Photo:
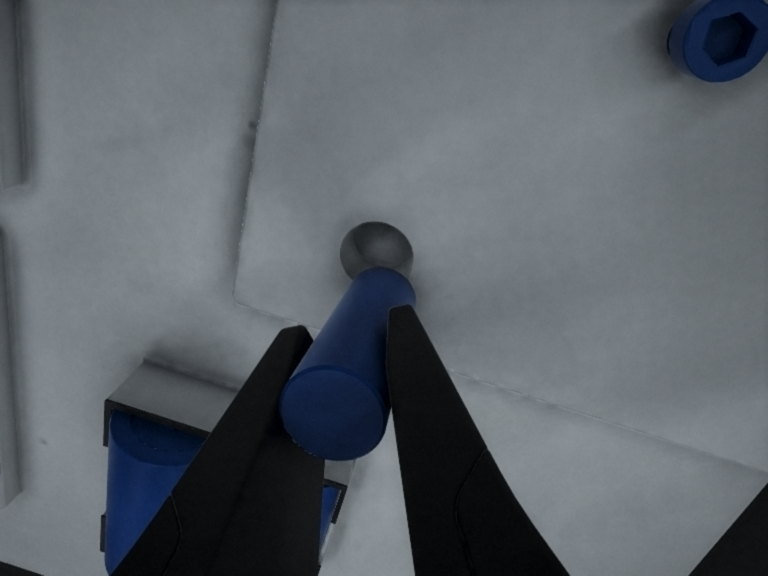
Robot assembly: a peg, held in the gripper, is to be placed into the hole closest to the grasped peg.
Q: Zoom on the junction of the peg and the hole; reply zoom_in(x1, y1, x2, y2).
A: zoom_in(150, 120, 560, 530)
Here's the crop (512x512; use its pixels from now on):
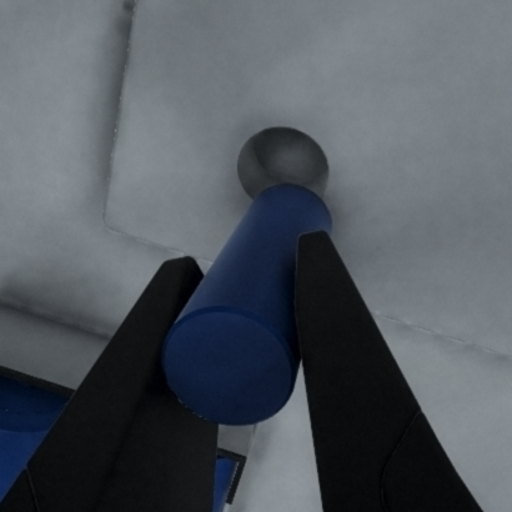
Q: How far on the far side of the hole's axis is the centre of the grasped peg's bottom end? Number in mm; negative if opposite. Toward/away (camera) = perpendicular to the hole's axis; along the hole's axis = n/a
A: 8.3
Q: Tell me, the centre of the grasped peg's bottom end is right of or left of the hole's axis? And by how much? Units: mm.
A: right, 4.7 mm
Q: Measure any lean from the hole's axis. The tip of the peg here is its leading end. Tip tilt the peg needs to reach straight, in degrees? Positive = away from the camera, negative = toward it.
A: -7°
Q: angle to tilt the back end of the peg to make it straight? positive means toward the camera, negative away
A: -7°
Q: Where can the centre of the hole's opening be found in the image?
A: x=282, y=171
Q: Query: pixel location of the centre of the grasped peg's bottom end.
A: x=289, y=224
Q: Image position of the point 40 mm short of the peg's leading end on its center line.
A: x=245, y=329
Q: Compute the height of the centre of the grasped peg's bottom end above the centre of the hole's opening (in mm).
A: 2.8 mm
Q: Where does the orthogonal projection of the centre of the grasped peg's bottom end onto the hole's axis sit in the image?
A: x=280, y=177
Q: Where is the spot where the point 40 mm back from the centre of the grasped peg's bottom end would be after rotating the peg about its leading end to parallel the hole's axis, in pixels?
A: x=241, y=360
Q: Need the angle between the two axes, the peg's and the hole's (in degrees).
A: 7 deg
